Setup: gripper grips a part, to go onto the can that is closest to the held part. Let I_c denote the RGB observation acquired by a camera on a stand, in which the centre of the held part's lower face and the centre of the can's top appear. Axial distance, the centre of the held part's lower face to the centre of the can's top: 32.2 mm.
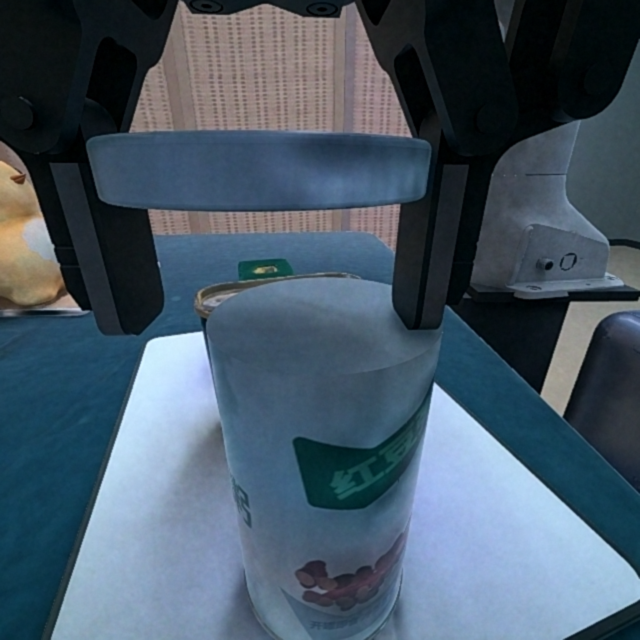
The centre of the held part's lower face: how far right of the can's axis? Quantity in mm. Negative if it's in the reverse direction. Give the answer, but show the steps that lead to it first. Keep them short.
Lower end at (271, 193), can at (324, 311)
Gap along the axis ≈ 32.2 mm
Pushed straight on, it lands at (280, 323)
Its miss has a component of 44.1 px left
Scale that way ≈ 3.63 px/mm
Offset = 44.1 / 3.63 = 12.1 mm
Answer: -12.1
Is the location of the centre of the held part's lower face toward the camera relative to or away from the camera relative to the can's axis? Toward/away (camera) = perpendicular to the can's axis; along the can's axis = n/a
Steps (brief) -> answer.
Lower end at (271, 193), can at (324, 311)
Gap along the axis ≈ 32.2 mm
Pushed straight on, it lands at (280, 323)
Its miss has a component of 10.8 px toward the camera
Scale that way ≈ 1.47 px/mm
Offset = 10.8 / 1.47 = 7.3 mm
Answer: toward
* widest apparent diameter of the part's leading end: 325 px
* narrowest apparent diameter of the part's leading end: 27 px
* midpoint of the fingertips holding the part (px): (278, 317)
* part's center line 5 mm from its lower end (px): (270, 169)
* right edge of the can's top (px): (435, 307)
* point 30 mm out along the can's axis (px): (323, 200)
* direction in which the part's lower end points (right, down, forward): [0.00, 0.91, 0.42]
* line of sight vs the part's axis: 86°
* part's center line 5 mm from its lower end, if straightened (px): (270, 169)
